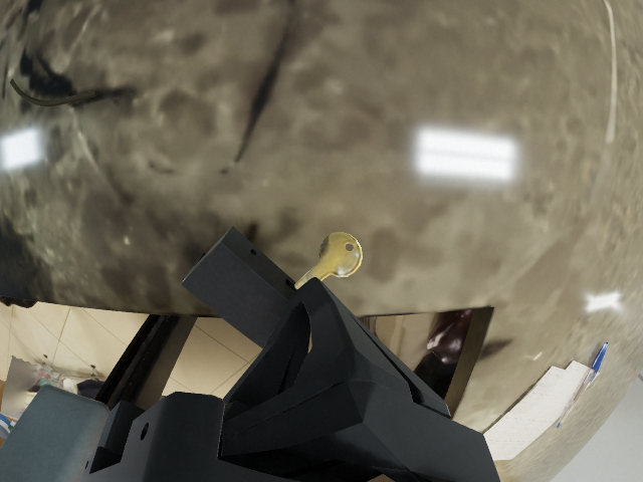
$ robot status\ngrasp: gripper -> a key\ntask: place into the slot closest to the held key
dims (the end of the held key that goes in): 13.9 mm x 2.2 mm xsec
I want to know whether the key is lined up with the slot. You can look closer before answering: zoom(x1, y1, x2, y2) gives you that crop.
zoom(230, 190, 370, 330)
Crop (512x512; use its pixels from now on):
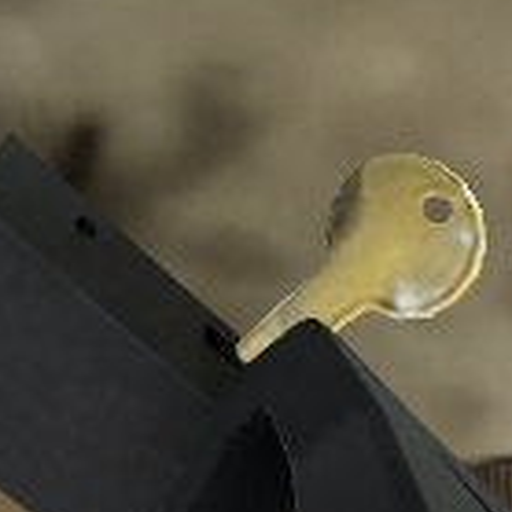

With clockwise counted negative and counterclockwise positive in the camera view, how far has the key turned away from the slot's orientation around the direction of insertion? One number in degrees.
-19.1°

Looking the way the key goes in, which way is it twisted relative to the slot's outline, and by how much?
Clockwise, 19.1°

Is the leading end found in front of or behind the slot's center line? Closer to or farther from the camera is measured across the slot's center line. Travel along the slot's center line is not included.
In front

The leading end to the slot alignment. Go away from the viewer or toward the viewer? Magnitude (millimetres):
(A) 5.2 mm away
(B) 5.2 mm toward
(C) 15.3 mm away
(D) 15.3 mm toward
A

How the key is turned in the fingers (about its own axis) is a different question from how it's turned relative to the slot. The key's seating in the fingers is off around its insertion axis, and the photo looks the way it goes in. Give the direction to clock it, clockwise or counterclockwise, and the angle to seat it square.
counterclockwise, 25.8°

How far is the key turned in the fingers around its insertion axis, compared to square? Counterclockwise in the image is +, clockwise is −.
-25.8°

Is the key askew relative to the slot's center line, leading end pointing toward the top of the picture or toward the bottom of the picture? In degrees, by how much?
Down, 5.8°

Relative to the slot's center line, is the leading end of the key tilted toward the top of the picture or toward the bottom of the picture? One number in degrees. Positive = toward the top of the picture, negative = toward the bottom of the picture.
-5.8

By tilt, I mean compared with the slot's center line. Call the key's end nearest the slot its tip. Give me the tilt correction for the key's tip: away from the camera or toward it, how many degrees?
Away from the camera, 9.2°

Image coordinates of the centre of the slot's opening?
(246, 367)

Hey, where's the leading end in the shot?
(251, 368)

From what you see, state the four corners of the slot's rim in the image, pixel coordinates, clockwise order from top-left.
(206, 322), (290, 394), (286, 411), (200, 339)

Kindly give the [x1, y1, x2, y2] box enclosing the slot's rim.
[200, 322, 290, 411]

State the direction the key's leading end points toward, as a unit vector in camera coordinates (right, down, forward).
[-0.71, 0.65, 0.27]

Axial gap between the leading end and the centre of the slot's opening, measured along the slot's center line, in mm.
4.0 mm

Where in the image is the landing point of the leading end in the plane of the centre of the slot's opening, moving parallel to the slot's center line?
(228, 383)

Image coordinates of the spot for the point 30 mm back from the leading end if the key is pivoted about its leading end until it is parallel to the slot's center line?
(439, 239)

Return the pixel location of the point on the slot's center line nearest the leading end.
(268, 352)

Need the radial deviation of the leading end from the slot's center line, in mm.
5.2 mm
